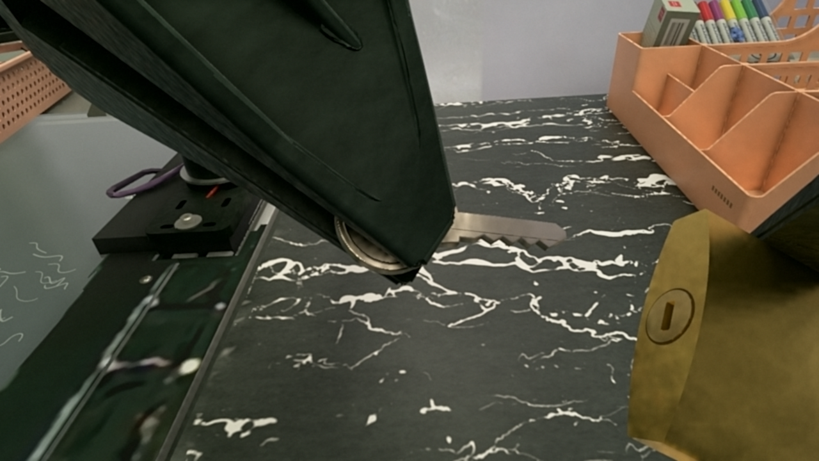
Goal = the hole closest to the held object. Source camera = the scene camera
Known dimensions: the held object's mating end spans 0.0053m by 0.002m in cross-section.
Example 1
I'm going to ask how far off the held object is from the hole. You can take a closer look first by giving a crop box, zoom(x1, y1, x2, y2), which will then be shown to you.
zoom(350, 20, 710, 380)
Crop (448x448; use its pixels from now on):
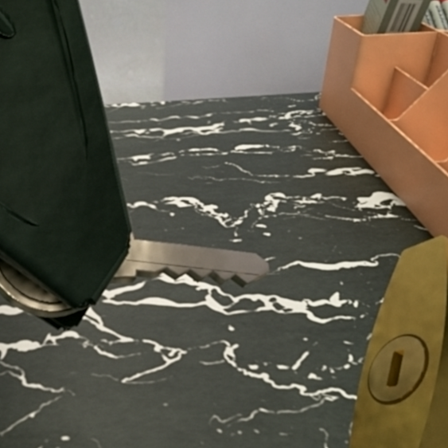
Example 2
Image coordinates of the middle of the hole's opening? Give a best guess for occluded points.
(395, 368)
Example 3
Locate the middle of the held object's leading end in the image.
(266, 268)
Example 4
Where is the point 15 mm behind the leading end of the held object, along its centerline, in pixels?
(171, 258)
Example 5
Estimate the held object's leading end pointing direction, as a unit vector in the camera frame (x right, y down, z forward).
[0.97, 0.10, 0.23]
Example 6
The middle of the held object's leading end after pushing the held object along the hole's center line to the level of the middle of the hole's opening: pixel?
(413, 346)
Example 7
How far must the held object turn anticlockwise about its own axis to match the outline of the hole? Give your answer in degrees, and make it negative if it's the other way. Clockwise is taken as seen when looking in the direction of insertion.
-12
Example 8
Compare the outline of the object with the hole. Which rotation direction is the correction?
Clockwise
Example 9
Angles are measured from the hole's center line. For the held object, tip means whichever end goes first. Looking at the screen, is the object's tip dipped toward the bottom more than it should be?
No
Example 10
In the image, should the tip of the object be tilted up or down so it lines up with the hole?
down
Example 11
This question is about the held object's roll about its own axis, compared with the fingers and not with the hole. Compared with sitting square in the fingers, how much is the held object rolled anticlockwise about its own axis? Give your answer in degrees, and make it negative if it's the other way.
15
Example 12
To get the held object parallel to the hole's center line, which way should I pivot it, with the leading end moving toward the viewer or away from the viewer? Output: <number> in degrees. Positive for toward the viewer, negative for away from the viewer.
10
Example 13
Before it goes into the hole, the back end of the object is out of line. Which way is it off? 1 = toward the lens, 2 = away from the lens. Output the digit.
1
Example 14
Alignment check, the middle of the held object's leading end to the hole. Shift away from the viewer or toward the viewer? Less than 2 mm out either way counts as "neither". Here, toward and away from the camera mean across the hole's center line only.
neither
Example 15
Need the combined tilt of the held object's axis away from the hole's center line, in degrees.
22
